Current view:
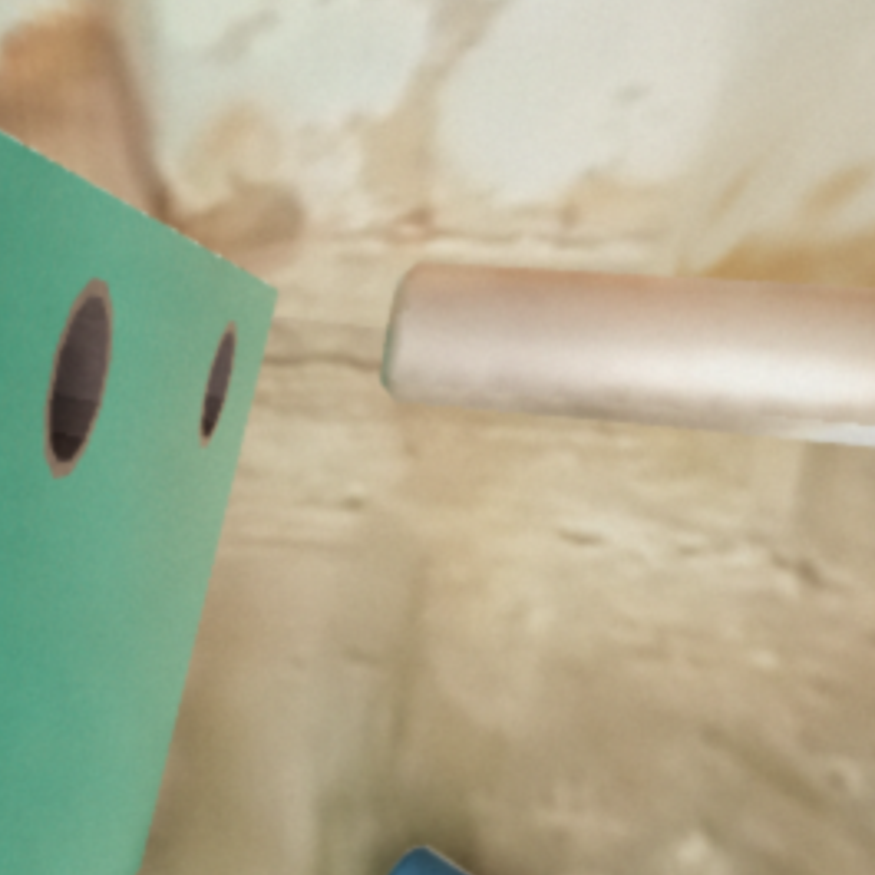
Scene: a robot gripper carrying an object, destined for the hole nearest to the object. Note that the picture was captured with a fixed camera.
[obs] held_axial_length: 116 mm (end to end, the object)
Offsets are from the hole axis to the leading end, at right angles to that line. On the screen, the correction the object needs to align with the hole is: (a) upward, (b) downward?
(b) downward
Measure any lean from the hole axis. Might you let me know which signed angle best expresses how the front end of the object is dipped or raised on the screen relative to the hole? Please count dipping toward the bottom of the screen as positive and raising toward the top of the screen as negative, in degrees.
+5.8°
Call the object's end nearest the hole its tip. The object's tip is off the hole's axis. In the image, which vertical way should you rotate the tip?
Up
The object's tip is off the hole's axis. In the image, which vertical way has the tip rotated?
Down
